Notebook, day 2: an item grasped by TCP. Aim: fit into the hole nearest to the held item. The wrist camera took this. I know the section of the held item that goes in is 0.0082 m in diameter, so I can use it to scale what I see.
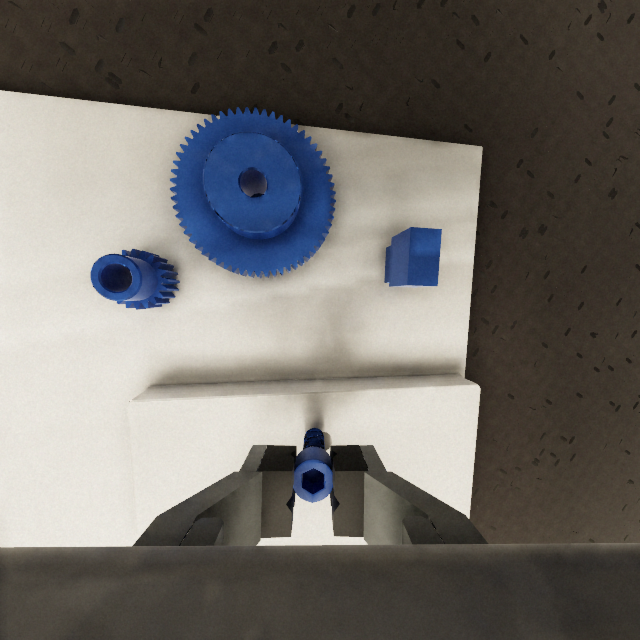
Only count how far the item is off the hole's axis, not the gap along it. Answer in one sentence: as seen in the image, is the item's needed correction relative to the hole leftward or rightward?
Its needed correction is rightward.
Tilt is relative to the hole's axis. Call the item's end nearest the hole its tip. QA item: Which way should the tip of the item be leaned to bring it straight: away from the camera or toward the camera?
The tip should be leaned 9° toward the camera.
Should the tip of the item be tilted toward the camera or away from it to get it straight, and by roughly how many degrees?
Toward the camera, 9°
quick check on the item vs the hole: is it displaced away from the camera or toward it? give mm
toward the camera, 4 mm
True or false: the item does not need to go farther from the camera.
False
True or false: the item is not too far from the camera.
True
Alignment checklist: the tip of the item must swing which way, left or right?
left
